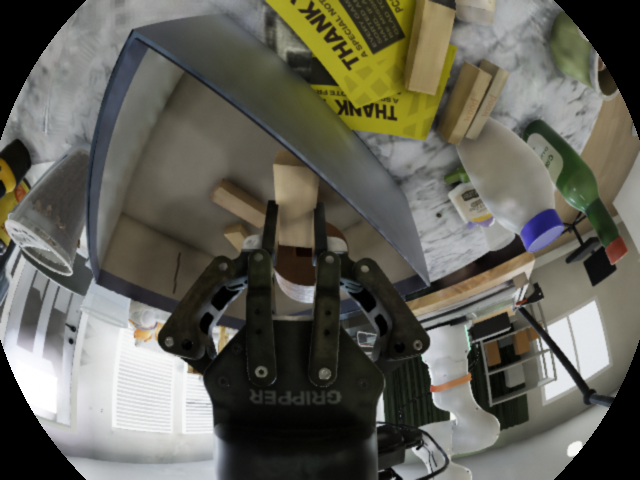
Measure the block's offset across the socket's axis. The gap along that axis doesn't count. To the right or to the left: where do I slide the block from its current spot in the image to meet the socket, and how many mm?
To the right, 10.0 mm
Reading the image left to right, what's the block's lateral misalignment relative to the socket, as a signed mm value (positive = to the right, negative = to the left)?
-10.0 mm
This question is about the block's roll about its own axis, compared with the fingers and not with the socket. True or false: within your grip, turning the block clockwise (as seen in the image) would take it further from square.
True
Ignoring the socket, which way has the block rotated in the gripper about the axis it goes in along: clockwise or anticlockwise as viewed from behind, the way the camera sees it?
clockwise
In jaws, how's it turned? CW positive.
+5°
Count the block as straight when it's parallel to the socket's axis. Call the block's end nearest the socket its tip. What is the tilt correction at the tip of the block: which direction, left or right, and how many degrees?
Right, 4°
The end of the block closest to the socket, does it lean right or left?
It leans left.
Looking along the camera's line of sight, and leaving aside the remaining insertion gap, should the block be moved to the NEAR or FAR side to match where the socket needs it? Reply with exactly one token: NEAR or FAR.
FAR
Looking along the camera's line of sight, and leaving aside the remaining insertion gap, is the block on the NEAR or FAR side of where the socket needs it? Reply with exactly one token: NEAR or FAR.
NEAR
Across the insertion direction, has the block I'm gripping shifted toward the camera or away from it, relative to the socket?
It has shifted toward the camera.
